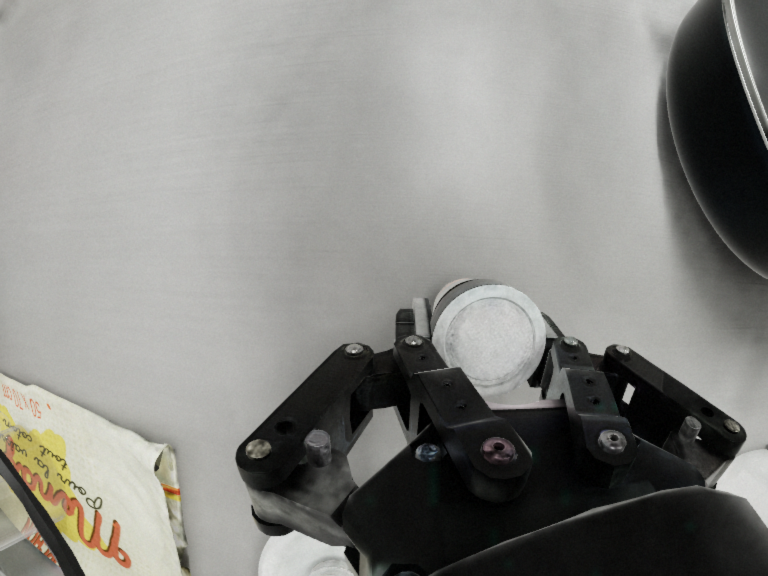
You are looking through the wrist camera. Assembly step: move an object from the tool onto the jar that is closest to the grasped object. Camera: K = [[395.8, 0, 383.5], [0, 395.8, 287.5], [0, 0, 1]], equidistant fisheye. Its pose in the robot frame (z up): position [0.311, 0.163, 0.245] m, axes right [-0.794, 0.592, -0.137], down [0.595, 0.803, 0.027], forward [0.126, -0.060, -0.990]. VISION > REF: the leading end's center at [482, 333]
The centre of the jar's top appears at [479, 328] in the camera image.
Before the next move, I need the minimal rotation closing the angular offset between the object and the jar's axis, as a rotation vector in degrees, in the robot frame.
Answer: [11, 0, 0]
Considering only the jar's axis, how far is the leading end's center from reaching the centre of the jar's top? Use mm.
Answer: Hard to tell when looking along the axis: roughly 4 to 22 mm. A look from the side would help.
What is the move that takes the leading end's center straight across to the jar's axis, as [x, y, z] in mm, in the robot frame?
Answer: [-0.2, 0.6, 0.0]
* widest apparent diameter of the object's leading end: 109 px
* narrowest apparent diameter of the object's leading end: 101 px
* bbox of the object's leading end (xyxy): [428, 279, 534, 383]
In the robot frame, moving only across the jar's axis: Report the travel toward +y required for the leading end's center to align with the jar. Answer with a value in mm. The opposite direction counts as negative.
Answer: 1
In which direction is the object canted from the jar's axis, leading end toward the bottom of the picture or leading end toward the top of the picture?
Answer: up
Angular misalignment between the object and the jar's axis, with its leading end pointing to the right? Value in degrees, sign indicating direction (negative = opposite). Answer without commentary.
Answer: -7
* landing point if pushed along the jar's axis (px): [478, 327]
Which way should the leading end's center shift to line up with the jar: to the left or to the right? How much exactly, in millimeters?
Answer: right, 1 mm
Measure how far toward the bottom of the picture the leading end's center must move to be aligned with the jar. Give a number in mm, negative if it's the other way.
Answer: 0
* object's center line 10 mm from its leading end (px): [489, 341]
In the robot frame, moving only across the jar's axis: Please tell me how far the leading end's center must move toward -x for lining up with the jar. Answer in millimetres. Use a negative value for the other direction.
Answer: 0
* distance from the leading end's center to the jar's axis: 1 mm
